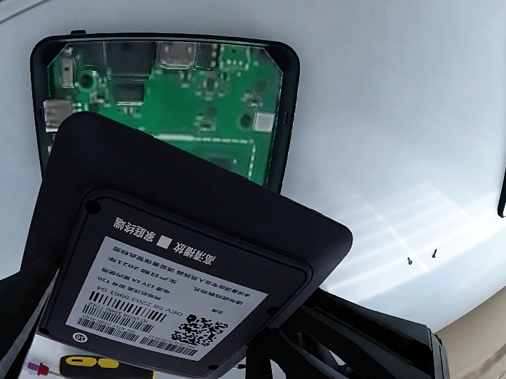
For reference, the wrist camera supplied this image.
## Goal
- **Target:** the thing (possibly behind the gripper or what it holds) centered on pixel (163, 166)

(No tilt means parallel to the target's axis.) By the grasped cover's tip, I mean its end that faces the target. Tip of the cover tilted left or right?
Right

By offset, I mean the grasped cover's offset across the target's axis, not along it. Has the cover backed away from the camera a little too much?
Yes

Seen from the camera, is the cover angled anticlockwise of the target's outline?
No

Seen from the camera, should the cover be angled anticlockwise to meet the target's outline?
Yes
